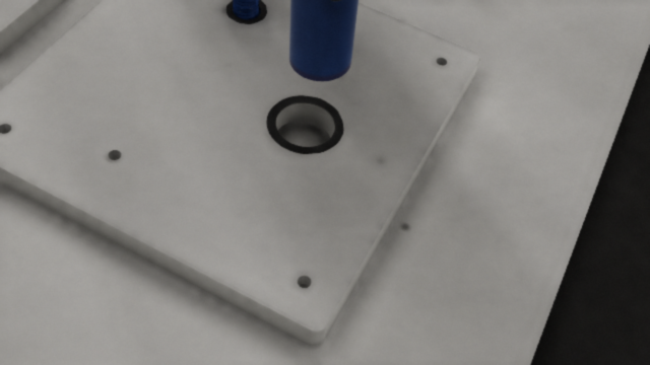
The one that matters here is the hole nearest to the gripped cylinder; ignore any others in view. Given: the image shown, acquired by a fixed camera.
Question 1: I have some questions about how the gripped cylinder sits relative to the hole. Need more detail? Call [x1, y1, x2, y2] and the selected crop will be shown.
[180, 0, 390, 210]
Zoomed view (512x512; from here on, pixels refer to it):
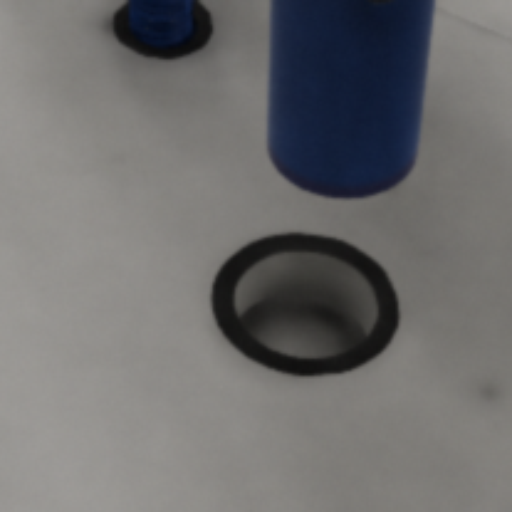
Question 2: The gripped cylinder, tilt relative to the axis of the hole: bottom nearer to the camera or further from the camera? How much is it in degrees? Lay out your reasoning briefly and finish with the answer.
If it were straight, the gripped cylinder would be seen about 46° from end-on
It's seen about 46° from end-on
Its top leans 46 - 46 = 0°
Answer: 0°
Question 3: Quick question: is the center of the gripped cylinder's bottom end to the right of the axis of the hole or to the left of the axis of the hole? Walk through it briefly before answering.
Bottom at (342, 147), hole at (306, 302)
Gap along the axis ≈ 24.6 mm
Pushed straight in, it lands at (319, 300)
Its miss has a component of 12.6 px to the right
Scale that way ≈ 8.67 px/mm
Offset = 12.6 / 8.67 = 1.5 mm
Answer: Right
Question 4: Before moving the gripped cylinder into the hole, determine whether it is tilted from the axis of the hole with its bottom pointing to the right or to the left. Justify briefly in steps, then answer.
Bottom at (342, 147)
10 mm back along its center line: (346, 75)
If it were straight, that would be at (353, 76)
The difference has a component of 6.2 px to the left
At about 9.9 px/mm, that's 6.2 / 9.9 = 0.6 mm
Its top leans asin(0.6 / 10) = 3° that way, so its bottom points to the right
Answer: Right
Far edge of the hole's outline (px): (314, 249)
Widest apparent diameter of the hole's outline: 145 px
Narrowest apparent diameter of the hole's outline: 108 px
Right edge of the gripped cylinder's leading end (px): (418, 155)
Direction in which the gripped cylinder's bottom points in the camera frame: [-0.05, 0.60, 0.80]
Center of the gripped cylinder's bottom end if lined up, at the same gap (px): (328, 148)
